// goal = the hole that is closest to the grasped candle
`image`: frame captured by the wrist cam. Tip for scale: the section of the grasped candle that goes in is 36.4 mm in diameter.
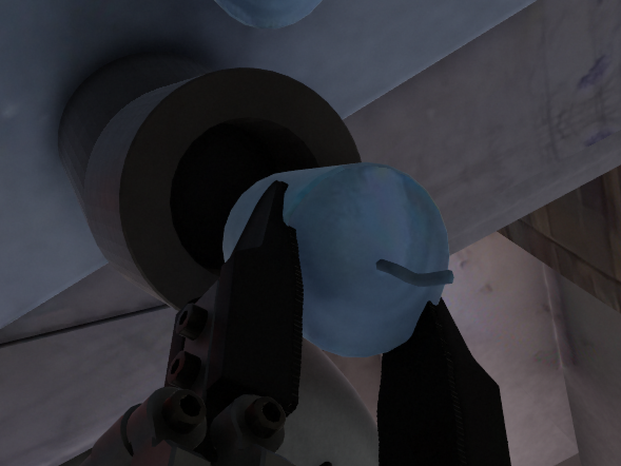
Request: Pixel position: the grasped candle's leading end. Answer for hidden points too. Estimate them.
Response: (287, 242)

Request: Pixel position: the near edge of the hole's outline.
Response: (170, 185)

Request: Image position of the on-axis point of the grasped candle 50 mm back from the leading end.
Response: (391, 266)

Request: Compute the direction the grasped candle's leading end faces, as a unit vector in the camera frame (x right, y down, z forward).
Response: [-0.39, -0.09, 0.92]

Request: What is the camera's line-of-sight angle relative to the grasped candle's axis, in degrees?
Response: 23°

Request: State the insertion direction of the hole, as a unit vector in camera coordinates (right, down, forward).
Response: [-0.38, -0.09, 0.92]

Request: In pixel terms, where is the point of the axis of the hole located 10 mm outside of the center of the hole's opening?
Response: (265, 202)

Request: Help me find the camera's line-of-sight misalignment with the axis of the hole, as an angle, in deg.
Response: 20°

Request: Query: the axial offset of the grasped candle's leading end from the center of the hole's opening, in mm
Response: 3.7 mm

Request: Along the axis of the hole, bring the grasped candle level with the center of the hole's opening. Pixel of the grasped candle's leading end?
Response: (282, 241)

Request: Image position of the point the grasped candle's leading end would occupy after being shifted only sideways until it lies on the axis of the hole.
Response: (255, 201)

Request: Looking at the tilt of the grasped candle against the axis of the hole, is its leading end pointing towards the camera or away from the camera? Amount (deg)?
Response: 0°

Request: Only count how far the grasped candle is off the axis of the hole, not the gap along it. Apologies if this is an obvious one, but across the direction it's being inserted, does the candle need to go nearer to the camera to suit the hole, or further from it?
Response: nearer

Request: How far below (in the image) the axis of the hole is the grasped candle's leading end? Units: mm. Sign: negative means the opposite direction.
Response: 8.3

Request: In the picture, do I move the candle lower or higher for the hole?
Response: Move it higher in the picture.
